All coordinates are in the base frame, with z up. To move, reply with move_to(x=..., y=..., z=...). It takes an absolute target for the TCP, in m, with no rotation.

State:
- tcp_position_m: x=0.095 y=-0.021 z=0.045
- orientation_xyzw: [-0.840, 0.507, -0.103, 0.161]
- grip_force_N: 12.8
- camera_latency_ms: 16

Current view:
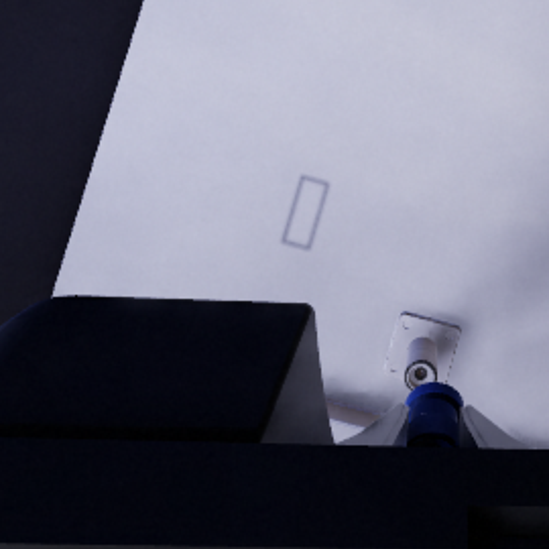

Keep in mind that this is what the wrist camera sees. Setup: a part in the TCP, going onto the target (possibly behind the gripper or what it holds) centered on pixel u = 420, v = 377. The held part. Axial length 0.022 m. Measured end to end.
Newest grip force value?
12.8 N
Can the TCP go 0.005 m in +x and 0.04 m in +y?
move_to(x=0.100, y=0.019, z=0.045)
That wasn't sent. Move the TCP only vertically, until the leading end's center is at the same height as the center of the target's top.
move_to(x=0.095, y=-0.021, z=0.032)
